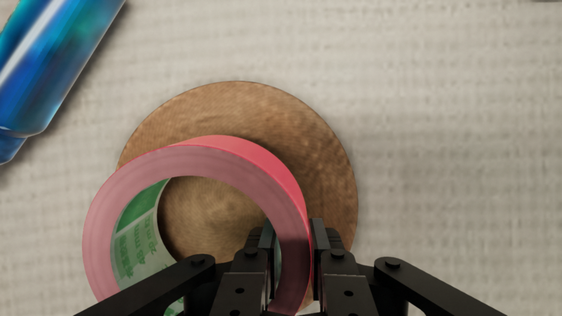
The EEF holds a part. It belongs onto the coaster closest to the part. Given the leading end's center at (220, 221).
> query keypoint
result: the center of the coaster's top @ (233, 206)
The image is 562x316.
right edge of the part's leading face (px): (307, 222)
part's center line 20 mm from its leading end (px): (211, 235)
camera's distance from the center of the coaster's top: 19.5 cm
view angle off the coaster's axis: 15.7°
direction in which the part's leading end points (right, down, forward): [0.05, -0.16, 0.99]
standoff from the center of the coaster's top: 14.0 mm
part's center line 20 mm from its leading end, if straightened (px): (211, 230)
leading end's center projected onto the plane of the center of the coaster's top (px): (225, 215)
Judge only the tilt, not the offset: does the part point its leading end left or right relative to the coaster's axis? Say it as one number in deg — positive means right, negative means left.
+0.6
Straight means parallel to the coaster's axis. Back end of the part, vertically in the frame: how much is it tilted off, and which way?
7.3°, down
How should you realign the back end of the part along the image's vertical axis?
Tilt it up
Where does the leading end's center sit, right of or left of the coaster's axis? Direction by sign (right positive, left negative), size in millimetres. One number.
-4.7
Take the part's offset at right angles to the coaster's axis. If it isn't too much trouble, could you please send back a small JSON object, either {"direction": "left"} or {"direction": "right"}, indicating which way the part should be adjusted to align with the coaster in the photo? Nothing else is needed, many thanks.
{"direction": "right"}
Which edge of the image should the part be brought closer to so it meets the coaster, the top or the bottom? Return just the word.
top
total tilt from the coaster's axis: 7.3°
